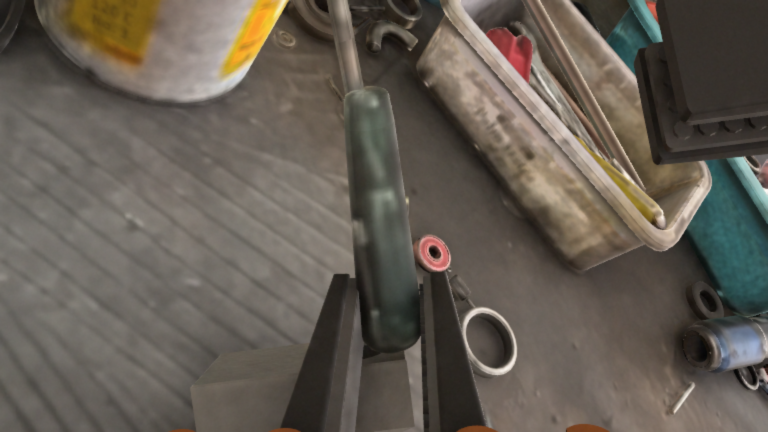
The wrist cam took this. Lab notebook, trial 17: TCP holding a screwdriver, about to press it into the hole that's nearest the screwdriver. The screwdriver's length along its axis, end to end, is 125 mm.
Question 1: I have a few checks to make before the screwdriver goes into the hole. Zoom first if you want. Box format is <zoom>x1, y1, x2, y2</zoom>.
<zoom>260, 82, 610, 432</zoom>
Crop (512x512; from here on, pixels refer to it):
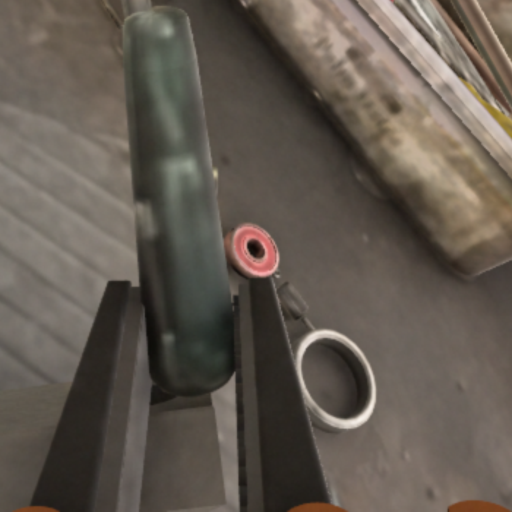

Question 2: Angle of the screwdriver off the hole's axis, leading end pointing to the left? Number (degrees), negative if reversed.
-1

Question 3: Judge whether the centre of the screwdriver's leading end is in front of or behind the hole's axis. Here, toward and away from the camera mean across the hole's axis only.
In front

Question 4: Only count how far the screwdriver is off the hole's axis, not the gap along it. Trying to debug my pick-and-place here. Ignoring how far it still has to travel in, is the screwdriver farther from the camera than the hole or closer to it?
Closer

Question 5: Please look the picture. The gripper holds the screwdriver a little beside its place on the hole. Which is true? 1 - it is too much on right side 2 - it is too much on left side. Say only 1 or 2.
1

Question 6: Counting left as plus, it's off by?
-14.1 mm

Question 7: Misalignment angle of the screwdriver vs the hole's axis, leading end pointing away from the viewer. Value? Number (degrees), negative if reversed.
20

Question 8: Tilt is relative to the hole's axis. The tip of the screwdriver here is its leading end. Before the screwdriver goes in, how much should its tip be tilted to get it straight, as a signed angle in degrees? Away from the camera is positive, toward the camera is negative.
-20°

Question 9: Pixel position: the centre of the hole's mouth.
(125, 398)

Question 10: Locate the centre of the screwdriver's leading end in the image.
(196, 391)

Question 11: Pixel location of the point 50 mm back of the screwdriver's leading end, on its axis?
(163, 150)

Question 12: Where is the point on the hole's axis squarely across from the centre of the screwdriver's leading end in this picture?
(124, 390)

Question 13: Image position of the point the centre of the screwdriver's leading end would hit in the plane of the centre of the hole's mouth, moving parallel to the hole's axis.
(197, 399)
